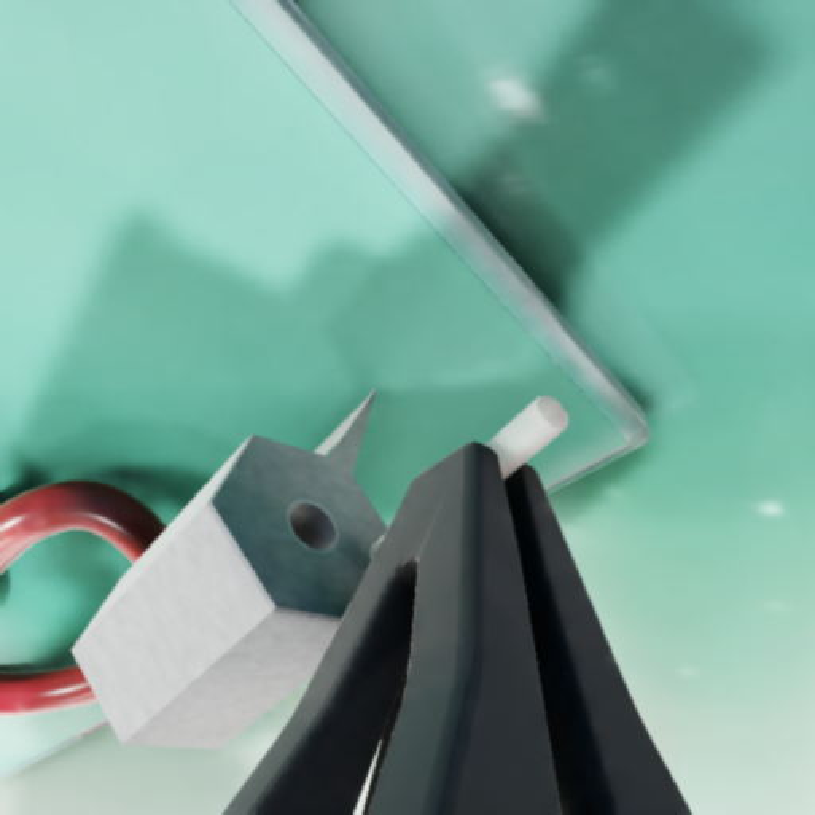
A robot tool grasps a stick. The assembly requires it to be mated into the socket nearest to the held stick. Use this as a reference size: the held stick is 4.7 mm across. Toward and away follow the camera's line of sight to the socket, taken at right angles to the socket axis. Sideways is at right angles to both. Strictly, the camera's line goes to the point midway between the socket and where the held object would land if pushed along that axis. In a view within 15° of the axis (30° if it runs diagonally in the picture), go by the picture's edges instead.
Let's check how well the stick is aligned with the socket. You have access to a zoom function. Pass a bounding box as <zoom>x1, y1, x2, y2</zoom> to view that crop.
<zoom>260, 450, 500, 690</zoom>
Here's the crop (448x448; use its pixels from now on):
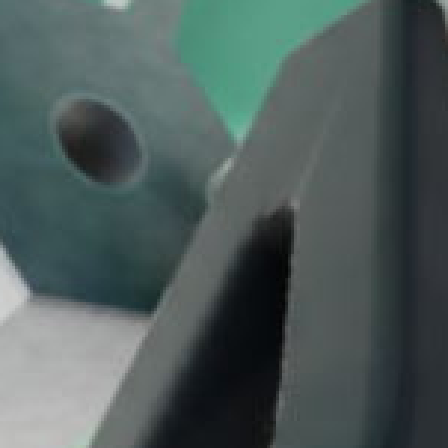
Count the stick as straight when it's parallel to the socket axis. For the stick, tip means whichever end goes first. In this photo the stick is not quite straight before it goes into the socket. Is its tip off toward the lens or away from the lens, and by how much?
Away from the lens, 9°
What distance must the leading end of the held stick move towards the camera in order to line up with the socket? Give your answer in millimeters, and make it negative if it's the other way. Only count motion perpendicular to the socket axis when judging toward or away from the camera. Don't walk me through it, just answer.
+3.8
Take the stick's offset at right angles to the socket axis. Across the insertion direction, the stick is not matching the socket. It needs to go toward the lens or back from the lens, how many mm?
Toward the lens, 3.8 mm.
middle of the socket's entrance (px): (100, 141)
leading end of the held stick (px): (230, 203)
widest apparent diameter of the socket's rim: 103 px
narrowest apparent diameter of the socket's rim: 68 px
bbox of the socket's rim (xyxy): [56, 98, 142, 186]
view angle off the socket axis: 49°
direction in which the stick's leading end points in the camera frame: [-0.53, 0.55, 0.64]
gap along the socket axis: 2.4 mm
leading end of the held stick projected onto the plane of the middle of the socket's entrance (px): (211, 219)
